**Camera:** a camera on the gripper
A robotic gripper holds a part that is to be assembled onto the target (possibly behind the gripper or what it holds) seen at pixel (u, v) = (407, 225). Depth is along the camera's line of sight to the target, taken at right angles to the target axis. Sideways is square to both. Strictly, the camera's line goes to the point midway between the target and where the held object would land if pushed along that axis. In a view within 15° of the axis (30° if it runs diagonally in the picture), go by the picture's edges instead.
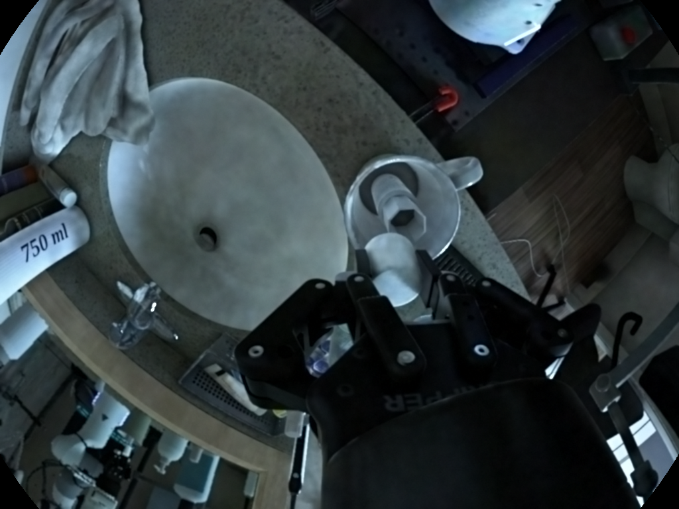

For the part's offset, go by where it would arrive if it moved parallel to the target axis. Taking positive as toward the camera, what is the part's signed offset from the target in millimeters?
-7.0 mm
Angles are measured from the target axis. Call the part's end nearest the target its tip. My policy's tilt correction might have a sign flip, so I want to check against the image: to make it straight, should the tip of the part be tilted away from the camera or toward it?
The tip should be tilted away from the camera.
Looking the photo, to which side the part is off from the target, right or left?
Left
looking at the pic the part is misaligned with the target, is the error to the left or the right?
to the left
